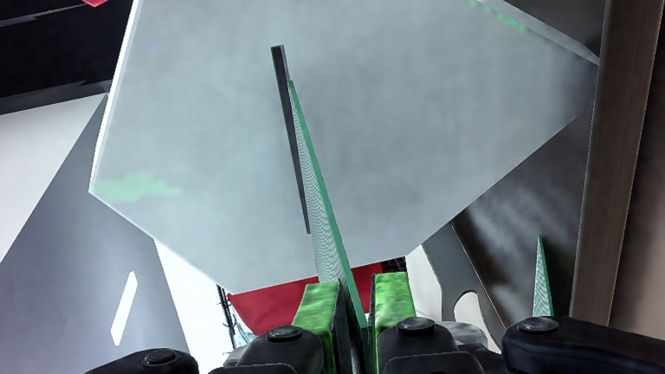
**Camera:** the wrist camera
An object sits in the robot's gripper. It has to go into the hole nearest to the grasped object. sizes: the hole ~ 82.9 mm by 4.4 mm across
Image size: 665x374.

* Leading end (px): (305, 181)
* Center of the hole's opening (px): (296, 149)
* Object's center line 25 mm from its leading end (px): (315, 219)
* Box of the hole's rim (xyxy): [270, 44, 317, 234]
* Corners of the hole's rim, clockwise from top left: (270, 47), (283, 44), (317, 232), (307, 234)
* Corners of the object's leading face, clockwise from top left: (287, 80), (292, 80), (319, 266), (315, 267)
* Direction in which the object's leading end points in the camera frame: [-0.17, -0.51, 0.84]
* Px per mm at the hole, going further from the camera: 2.3
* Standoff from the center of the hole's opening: 8.9 mm
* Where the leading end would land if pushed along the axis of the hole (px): (301, 168)
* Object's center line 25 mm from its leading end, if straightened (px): (316, 224)
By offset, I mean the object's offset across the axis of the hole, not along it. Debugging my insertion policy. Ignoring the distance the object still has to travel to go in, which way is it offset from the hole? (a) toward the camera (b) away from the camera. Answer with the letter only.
b
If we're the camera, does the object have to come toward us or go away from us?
toward us
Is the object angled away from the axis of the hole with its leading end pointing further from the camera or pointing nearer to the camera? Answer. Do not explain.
Further
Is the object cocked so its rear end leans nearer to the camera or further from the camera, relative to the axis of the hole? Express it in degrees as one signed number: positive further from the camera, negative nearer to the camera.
-5
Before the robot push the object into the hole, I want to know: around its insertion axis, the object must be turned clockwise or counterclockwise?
Counterclockwise
